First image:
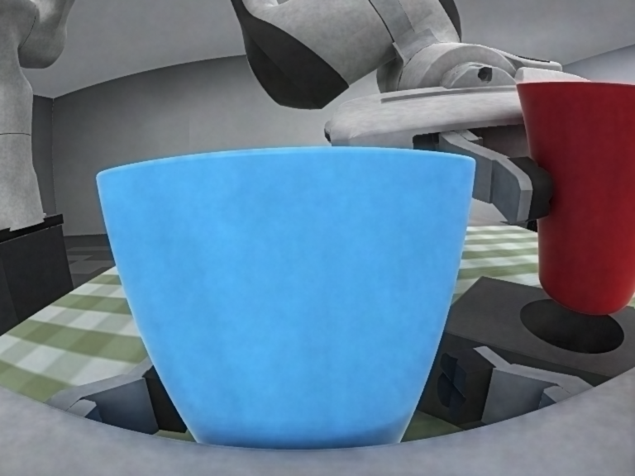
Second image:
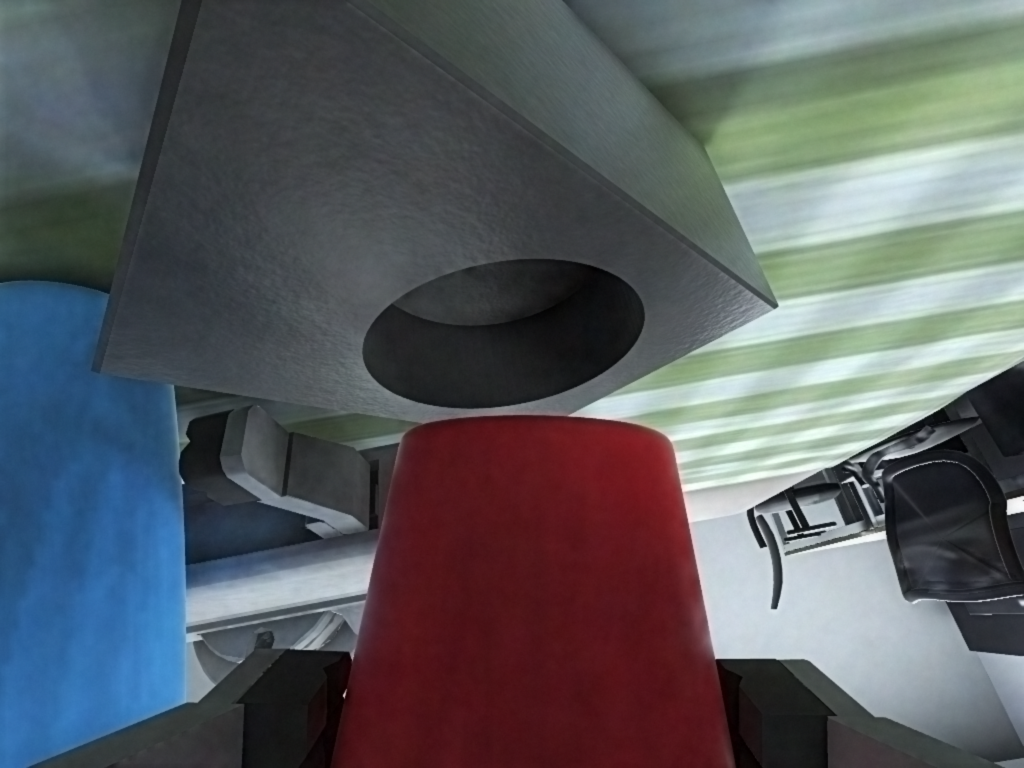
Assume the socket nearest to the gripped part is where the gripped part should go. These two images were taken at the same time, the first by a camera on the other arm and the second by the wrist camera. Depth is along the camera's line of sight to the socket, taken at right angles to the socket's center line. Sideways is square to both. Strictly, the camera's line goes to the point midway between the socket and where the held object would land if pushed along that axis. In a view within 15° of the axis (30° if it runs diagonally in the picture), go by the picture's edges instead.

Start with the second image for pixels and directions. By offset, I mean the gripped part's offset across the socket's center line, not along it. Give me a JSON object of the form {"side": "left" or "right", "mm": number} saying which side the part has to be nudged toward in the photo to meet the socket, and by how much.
{"side": "left", "mm": 2.4}
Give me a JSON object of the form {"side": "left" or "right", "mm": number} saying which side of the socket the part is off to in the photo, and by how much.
{"side": "right", "mm": 2.4}
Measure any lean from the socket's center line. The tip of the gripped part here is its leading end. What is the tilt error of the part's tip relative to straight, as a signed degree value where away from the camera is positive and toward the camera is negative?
-10°
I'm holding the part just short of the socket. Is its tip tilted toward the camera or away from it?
Toward the camera.
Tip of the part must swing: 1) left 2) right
1
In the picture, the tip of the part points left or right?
right
